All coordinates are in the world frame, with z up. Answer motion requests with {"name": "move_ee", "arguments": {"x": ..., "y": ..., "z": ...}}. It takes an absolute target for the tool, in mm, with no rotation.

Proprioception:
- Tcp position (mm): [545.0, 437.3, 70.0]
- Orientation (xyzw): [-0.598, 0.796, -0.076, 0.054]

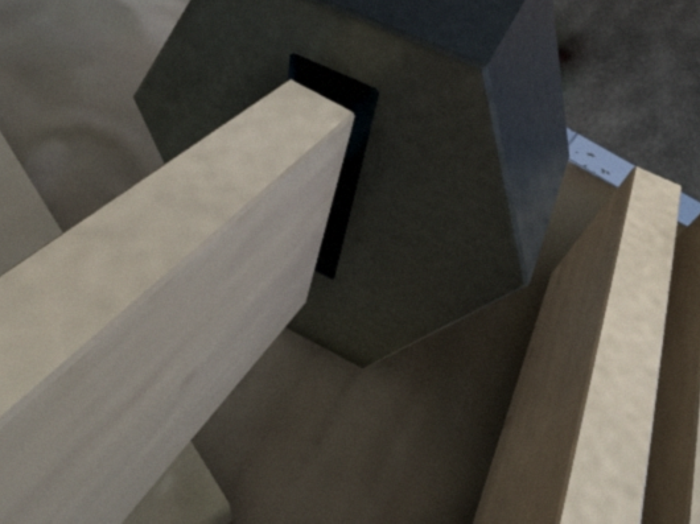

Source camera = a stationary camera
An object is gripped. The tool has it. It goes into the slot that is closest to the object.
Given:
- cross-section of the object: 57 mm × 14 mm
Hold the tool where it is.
{"name": "move_ee", "arguments": {"x": 545.0, "y": 437.3, "z": 70.0}}
